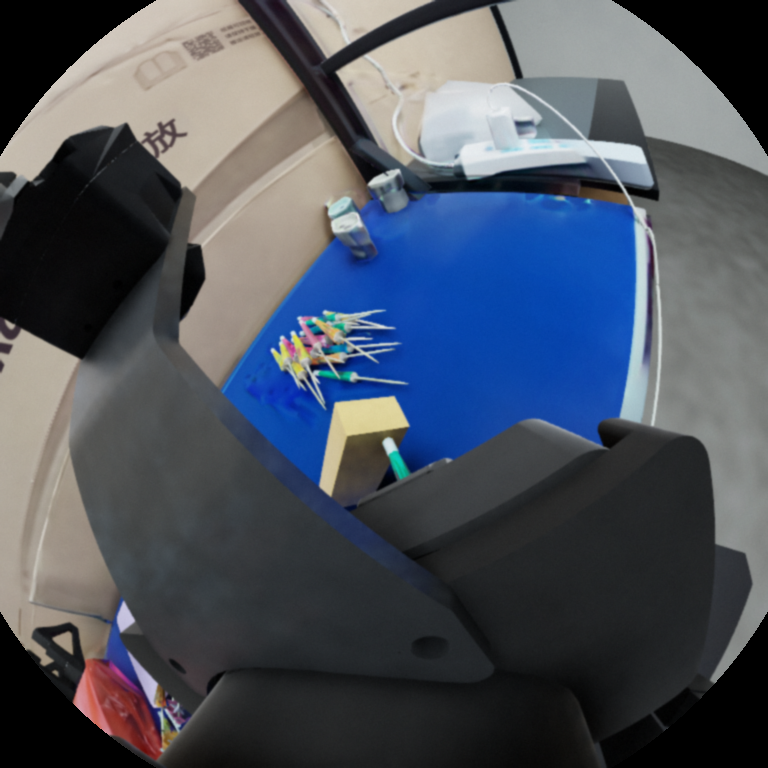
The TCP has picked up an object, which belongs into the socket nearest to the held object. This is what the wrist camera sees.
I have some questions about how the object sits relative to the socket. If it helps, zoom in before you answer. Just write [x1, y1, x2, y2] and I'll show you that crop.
[320, 390, 420, 490]
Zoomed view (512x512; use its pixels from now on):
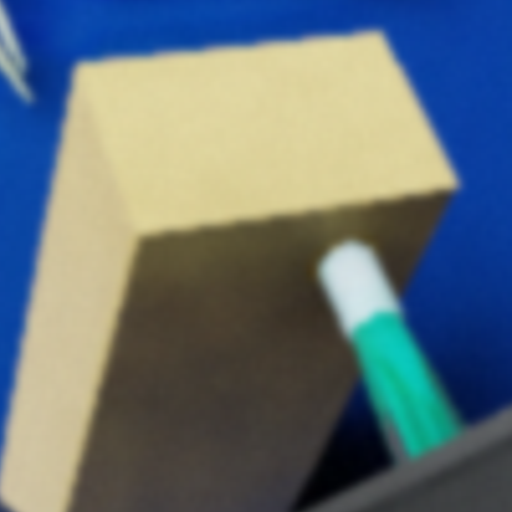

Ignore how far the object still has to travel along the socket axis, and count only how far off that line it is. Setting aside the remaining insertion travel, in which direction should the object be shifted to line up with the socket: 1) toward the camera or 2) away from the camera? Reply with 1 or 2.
2

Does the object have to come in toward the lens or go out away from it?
out
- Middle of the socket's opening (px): [342, 261]
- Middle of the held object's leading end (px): [341, 252]
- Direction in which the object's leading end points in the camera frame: [-0.37, -0.73, 0.58]
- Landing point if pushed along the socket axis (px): [334, 237]
